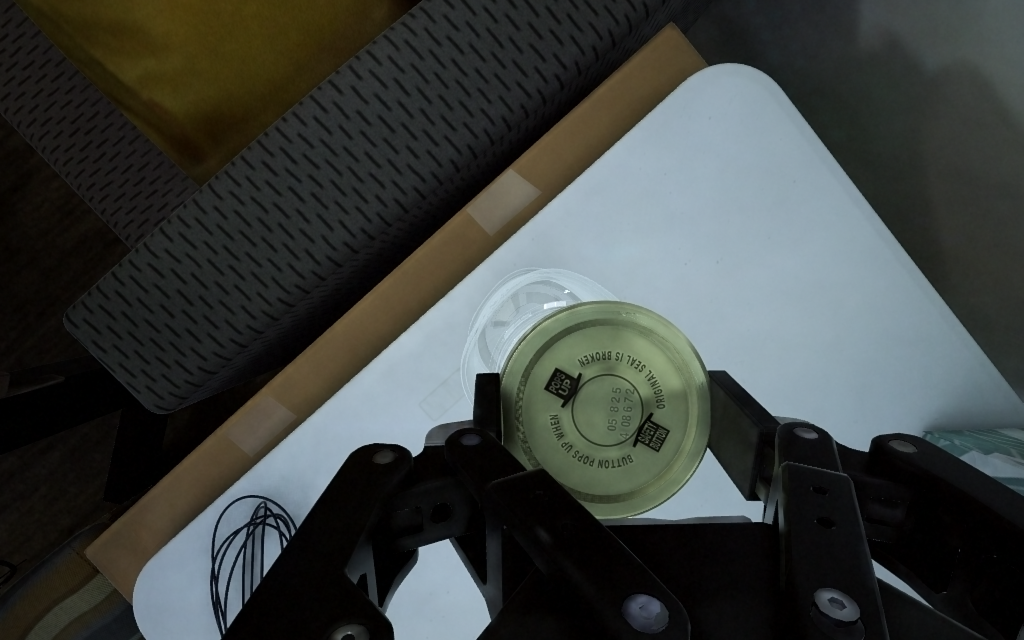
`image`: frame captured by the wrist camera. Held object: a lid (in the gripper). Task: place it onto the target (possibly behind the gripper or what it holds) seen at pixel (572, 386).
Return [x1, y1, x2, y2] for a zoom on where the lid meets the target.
[400, 230, 770, 600]
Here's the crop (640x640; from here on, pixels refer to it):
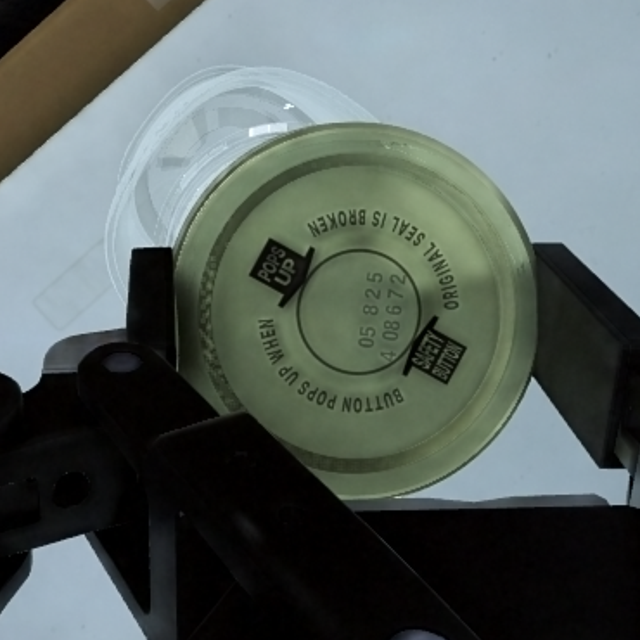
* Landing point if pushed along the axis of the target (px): (311, 262)
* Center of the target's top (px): (297, 270)
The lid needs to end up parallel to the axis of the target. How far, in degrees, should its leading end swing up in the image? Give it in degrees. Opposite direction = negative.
5.4
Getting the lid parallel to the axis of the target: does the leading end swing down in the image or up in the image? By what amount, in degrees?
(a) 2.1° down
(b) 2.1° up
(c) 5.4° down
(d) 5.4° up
d
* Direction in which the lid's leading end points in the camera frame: [-0.05, 0.00, 1.00]
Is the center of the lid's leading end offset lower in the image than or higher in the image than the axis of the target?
Higher
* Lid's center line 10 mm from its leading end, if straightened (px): (356, 318)
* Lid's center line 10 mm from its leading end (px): (356, 312)
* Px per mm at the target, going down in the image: 4.5
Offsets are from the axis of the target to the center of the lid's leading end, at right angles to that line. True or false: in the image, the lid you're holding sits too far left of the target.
False
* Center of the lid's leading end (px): (344, 303)
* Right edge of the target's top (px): (429, 269)
